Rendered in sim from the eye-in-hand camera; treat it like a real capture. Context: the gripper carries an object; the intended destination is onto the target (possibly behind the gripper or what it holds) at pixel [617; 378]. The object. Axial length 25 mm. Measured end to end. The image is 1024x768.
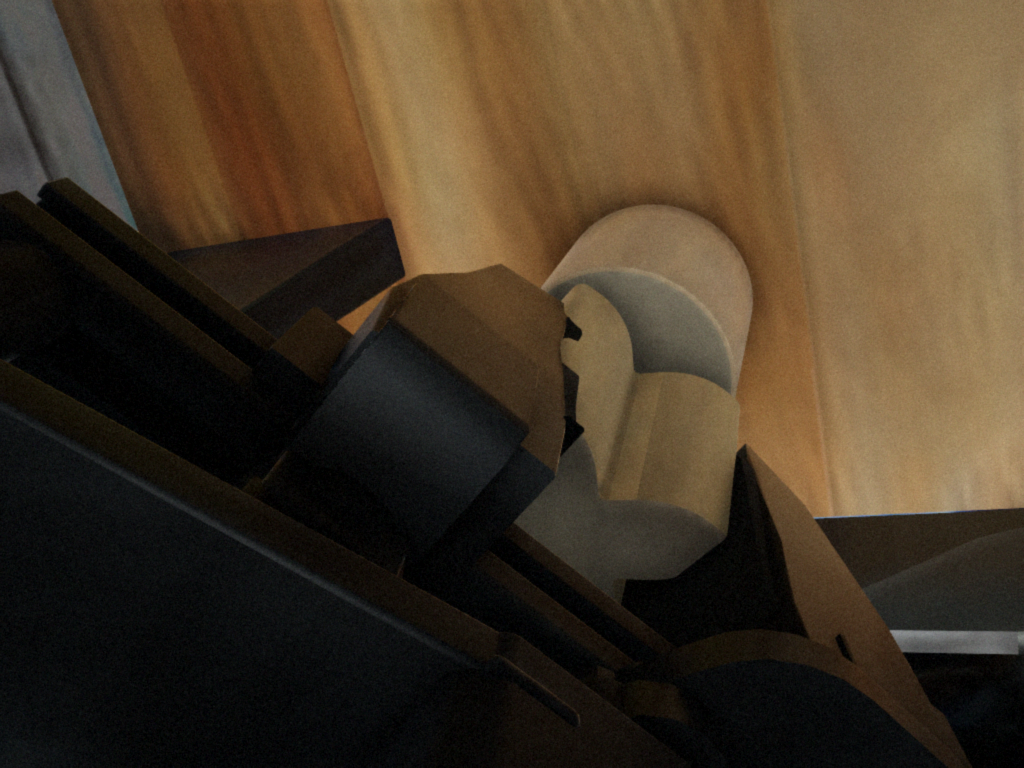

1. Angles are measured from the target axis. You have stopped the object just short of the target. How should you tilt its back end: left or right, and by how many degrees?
Left, 4°
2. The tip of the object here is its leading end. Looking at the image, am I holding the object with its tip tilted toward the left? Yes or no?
Yes
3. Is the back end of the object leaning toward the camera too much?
No
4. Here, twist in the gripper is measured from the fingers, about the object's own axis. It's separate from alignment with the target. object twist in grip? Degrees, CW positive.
-2°
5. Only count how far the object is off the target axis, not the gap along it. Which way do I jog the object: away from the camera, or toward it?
toward
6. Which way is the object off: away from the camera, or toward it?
away
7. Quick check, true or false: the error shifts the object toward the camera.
False
